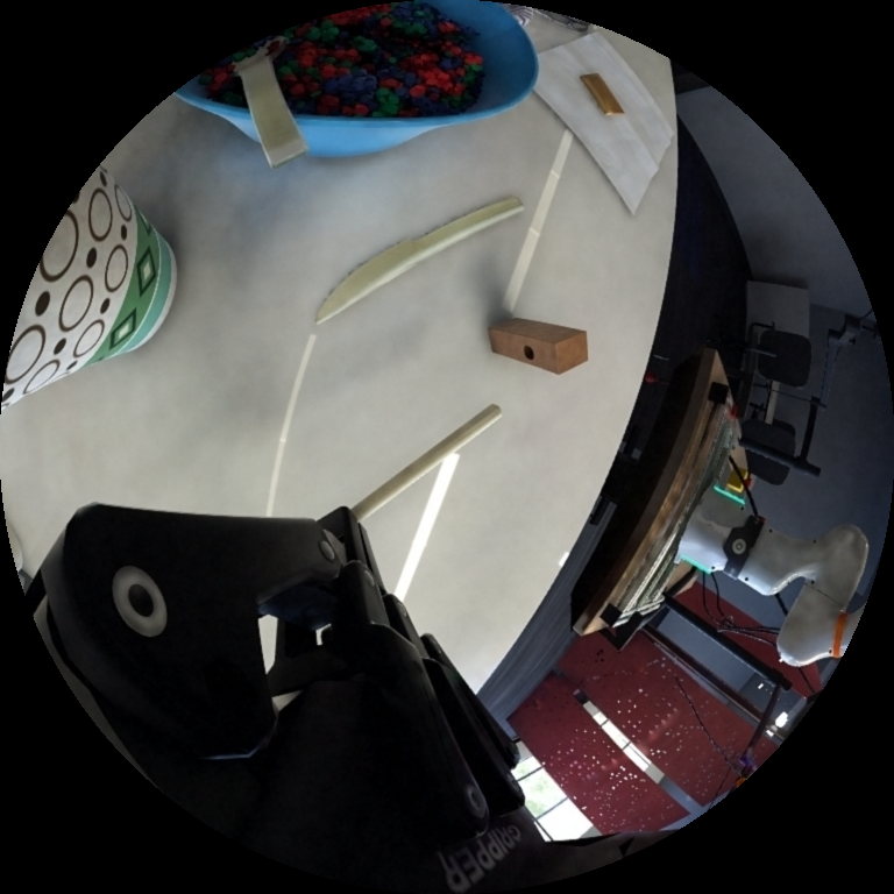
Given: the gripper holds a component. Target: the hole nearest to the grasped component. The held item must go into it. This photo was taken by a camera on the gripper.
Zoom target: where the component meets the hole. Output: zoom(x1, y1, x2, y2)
zoom(450, 310, 600, 460)
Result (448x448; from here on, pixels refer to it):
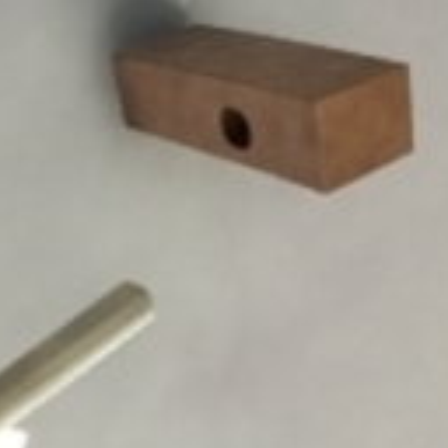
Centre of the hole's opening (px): (235, 128)
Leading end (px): (140, 297)
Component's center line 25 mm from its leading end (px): (17, 390)
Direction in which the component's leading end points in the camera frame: [0.75, -0.57, 0.32]

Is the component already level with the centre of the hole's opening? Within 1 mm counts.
No
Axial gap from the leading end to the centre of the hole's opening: 32.3 mm
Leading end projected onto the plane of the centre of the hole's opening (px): (292, 219)

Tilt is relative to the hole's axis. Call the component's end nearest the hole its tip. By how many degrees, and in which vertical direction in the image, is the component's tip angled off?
8° up

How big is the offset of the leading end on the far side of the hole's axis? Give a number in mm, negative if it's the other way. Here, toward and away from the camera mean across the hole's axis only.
-3.2

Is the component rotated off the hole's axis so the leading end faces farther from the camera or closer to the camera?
Farther

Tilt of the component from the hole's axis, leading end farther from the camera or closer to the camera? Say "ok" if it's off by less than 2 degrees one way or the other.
Farther

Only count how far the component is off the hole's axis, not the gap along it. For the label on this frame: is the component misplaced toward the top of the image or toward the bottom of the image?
Bottom

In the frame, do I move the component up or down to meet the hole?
up
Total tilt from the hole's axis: 9 degrees
